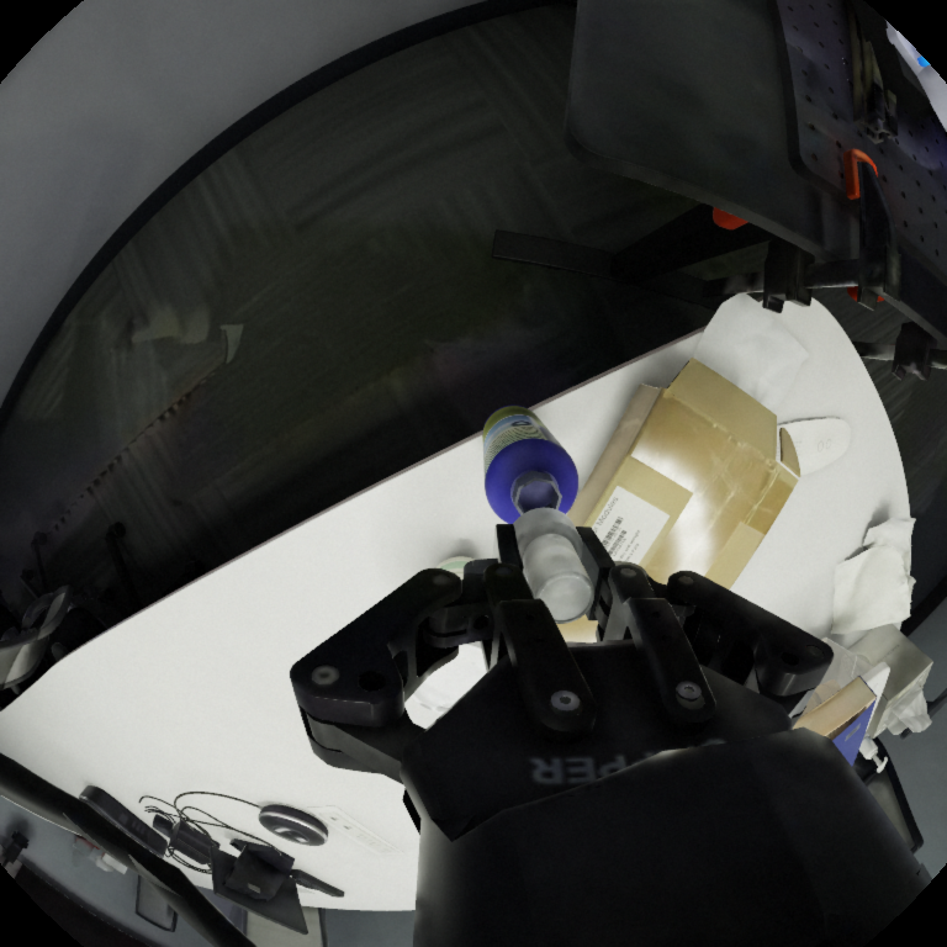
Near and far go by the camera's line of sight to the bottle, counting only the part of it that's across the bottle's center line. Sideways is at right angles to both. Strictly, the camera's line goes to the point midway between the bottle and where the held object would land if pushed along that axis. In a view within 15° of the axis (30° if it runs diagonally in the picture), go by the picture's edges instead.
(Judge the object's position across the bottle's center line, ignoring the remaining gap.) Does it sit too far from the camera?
Yes.

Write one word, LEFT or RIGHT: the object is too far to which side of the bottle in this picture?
LEFT

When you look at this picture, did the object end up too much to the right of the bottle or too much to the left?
left

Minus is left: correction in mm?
4.4 mm

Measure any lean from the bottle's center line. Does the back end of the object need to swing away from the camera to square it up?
Yes

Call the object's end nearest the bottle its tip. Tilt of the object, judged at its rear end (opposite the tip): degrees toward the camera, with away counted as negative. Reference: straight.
2.1°

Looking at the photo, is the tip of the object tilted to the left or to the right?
To the left.

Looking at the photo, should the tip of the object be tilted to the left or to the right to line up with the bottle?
To the right.

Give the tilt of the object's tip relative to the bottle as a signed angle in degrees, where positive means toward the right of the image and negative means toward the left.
-1.9°
